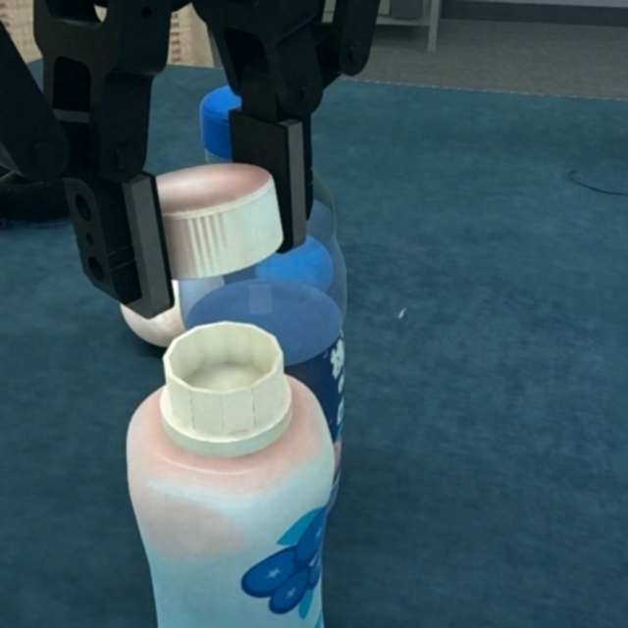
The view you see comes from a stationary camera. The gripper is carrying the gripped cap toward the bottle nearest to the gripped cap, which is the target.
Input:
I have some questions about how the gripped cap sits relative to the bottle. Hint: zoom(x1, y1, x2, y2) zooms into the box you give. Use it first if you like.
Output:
zoom(70, 140, 420, 490)
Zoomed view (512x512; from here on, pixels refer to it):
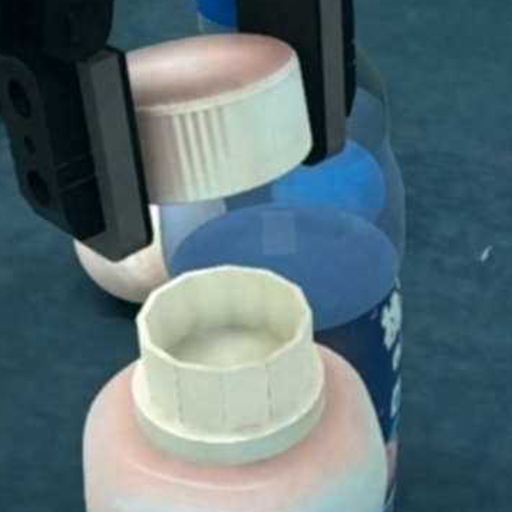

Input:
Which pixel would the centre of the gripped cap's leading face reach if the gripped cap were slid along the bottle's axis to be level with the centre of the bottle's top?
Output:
(216, 308)

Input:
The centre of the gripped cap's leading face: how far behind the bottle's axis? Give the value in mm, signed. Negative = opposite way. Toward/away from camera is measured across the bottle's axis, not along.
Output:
2.5

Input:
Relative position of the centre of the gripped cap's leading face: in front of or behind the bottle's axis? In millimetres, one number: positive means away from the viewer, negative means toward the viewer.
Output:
2.5

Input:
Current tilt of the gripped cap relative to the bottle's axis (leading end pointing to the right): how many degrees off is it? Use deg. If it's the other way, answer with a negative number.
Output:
6.3

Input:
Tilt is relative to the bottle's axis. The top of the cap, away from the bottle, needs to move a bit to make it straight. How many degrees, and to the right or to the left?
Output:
6.3° to the right

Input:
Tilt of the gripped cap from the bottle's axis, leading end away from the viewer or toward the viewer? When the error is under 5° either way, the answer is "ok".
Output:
Toward

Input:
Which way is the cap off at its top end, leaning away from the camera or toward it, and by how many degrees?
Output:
Away from the camera, 9.7°

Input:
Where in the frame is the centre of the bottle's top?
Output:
(224, 315)

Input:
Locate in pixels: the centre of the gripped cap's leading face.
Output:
(203, 159)

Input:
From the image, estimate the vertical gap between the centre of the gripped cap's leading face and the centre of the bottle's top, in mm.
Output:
34.1

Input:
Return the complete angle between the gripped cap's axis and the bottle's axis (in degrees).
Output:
11.5
